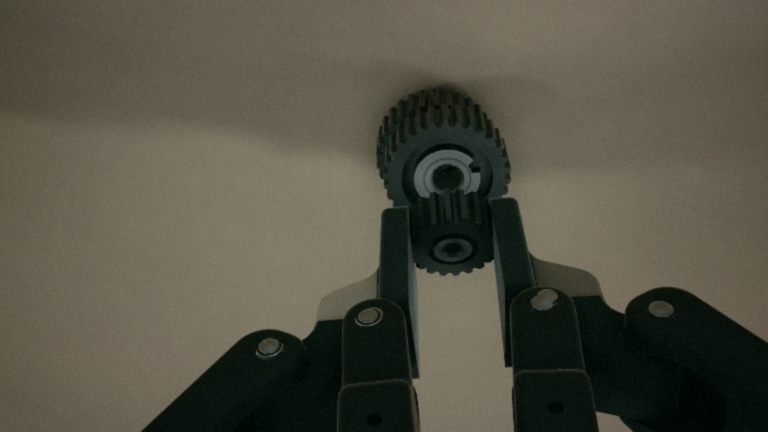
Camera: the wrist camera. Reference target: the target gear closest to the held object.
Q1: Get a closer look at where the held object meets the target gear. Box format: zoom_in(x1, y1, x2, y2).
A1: zoom_in(330, 60, 560, 290)
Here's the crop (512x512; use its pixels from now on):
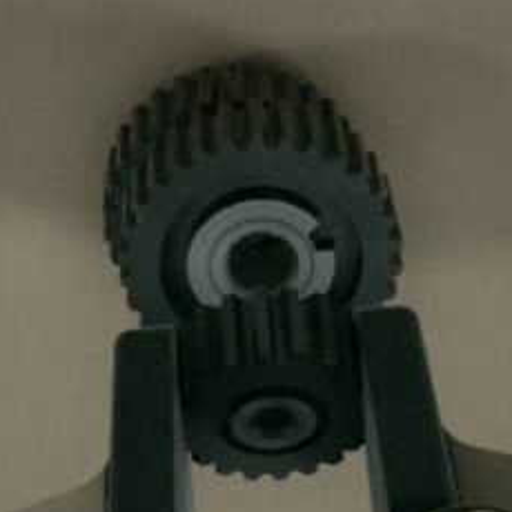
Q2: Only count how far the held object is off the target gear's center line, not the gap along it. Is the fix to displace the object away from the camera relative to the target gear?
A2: No
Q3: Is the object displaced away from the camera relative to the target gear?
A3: Yes
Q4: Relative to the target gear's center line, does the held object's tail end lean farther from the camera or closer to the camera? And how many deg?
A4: 19 deg farther
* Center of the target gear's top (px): x=260, y=265
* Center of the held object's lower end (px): x=267, y=352
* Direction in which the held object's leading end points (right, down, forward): [-0.02, -0.77, 0.64]
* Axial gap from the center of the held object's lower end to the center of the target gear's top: 13.4 mm
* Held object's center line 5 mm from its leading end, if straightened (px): x=269, y=377
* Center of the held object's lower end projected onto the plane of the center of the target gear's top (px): x=262, y=290
